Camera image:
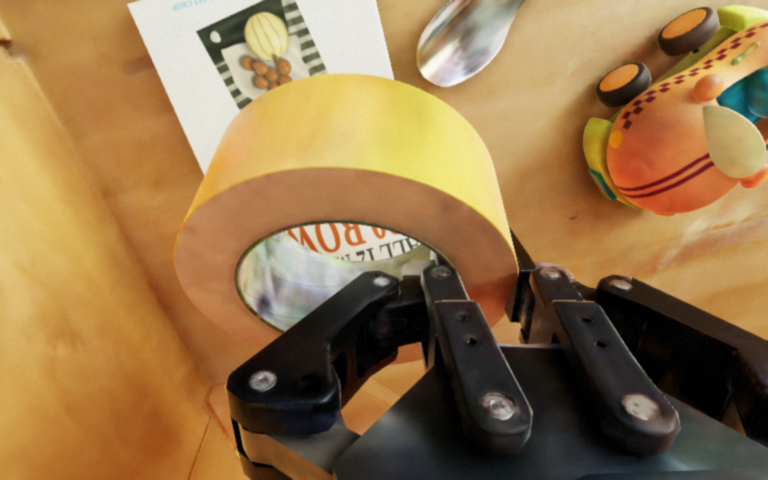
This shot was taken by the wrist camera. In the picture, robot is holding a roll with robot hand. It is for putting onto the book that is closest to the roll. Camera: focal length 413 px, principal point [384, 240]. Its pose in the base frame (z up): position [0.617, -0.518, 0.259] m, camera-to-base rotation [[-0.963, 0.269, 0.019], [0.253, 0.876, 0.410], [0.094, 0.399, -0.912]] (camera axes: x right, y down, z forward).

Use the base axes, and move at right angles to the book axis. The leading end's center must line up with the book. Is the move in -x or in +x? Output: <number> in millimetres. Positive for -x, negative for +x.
-19.5
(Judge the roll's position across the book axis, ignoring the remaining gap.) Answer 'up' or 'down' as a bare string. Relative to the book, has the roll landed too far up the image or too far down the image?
down
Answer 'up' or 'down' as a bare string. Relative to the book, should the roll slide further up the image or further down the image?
up
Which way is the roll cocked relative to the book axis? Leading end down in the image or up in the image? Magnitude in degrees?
25 degrees up
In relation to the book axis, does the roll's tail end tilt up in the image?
No
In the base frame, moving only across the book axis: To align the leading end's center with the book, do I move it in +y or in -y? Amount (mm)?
12.7 mm -y
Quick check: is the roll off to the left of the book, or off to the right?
It's off to the right.
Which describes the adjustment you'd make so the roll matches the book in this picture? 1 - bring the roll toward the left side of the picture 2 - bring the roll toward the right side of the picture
1
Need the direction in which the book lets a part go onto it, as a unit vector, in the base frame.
[0.00, 0.00, -1.00]
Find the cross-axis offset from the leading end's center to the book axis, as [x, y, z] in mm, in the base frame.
[19.5, -12.7, 0.0]
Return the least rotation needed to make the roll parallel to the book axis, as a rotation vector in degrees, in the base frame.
[23, -13, 0]
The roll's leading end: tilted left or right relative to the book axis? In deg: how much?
6 degrees right
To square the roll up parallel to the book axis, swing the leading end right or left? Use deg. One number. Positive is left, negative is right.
+6
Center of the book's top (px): [310, 165]
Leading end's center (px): [356, 205]
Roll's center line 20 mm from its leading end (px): [352, 241]
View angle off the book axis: 14 degrees
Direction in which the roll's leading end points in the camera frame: [0.03, -0.76, 0.65]
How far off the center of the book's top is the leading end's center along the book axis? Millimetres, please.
Hard to tell when looking along the axis: about 32 to 55 mm. A side view would help.
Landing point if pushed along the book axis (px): [353, 178]
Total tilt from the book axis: 26 degrees
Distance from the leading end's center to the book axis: 23.3 mm
